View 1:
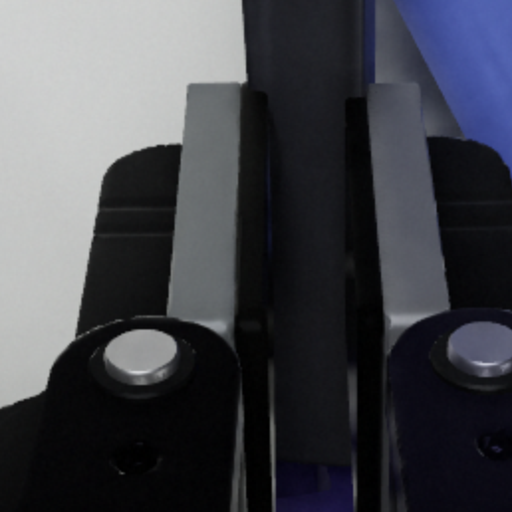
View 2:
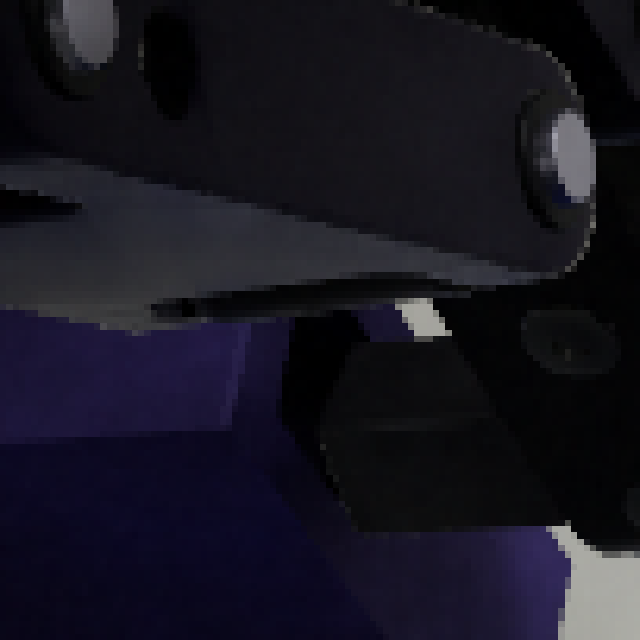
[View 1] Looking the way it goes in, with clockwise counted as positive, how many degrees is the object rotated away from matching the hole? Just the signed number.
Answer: +20
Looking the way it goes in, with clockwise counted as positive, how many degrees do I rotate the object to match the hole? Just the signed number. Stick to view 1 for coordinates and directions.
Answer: -20
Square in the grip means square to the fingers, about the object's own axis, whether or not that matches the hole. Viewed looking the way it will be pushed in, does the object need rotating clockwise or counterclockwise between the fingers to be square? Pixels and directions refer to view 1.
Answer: counterclockwise
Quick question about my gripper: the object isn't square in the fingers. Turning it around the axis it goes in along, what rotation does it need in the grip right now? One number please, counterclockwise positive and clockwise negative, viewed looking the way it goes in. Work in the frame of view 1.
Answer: 10°
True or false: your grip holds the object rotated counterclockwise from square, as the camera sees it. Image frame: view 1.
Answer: False
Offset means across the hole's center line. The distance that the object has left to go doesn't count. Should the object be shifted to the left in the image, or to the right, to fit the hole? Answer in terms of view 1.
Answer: It should be shifted to the left.
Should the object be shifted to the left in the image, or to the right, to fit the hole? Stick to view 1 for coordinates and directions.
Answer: It should be shifted to the left.
